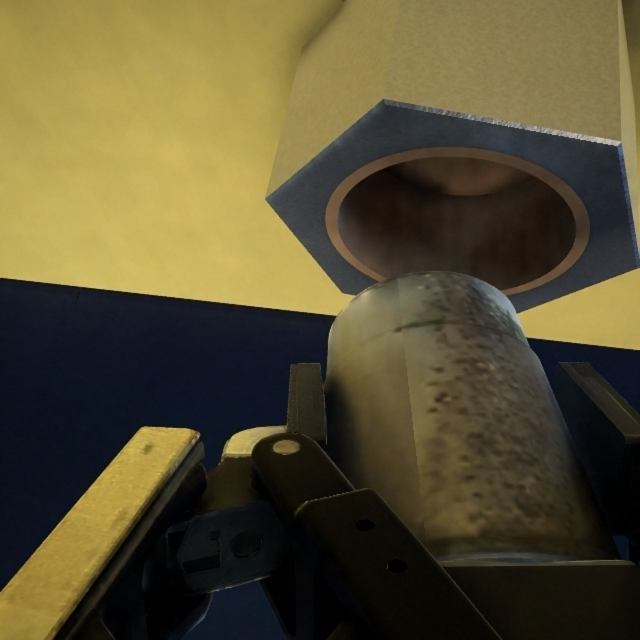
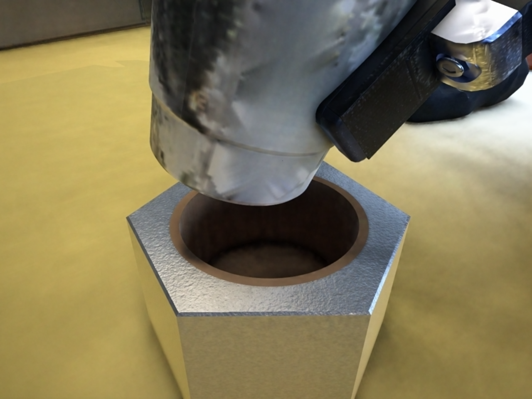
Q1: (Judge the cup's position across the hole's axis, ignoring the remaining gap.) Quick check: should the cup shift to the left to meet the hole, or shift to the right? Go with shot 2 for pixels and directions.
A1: It should shift to the right.
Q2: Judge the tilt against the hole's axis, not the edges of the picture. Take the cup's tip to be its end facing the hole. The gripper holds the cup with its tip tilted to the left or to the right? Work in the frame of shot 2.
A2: The tip is tilted to the left.
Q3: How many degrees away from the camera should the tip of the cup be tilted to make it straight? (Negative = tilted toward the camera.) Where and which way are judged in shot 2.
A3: -1.8°
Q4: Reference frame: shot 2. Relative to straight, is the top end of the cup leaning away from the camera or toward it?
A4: It leans 1.8 degrees toward the camera.
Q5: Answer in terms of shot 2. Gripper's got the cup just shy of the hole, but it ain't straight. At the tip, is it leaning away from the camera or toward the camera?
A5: Away
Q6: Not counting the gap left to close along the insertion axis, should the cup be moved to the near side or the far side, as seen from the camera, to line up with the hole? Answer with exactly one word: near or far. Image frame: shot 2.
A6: far
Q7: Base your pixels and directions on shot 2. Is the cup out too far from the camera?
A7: No
